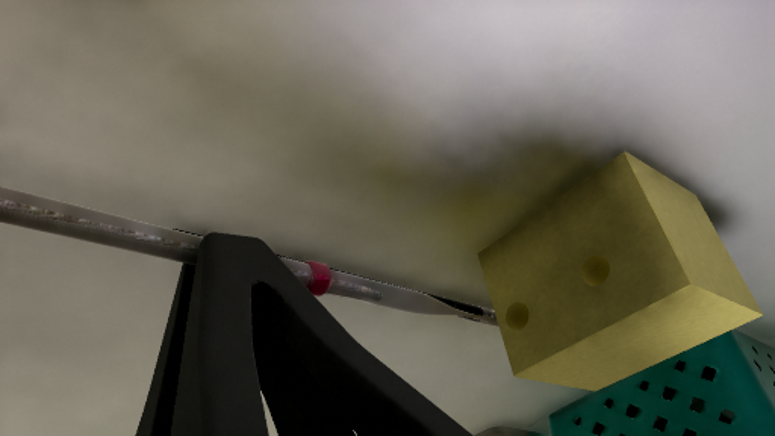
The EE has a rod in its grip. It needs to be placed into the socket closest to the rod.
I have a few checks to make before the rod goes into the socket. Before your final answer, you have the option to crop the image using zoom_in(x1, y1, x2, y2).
zoom_in(440, 240, 600, 400)
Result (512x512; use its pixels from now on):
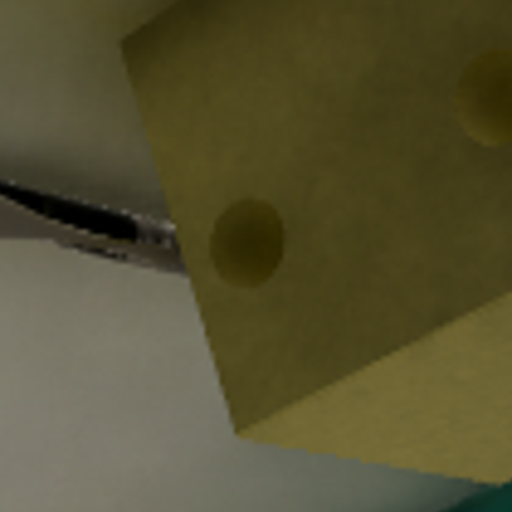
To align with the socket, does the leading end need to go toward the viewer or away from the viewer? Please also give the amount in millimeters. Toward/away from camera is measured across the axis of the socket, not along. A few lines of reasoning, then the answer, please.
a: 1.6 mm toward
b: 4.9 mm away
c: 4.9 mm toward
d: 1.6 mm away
Leading end at (176, 260), socket at (247, 243)
Gap along the axis ≈ 3.7 mm
Pushed straight in, it lands at (201, 266)
Its miss has a component of 39.4 px away from the viewer
Scale that way ≈ 7.97 px/mm
Offset = 39.4 / 7.97 = 4.9 mm
So: c
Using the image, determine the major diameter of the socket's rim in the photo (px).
93 px
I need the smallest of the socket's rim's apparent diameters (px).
74 px
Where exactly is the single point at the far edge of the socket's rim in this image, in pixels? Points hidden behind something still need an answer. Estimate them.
(211, 234)
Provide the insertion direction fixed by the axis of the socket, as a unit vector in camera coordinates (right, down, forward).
[0.75, 0.26, 0.60]
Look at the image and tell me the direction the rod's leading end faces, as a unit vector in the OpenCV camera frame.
[0.74, 0.25, 0.62]
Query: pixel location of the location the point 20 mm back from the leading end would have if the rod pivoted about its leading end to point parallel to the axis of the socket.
(36, 224)
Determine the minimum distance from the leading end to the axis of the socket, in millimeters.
6.0 mm
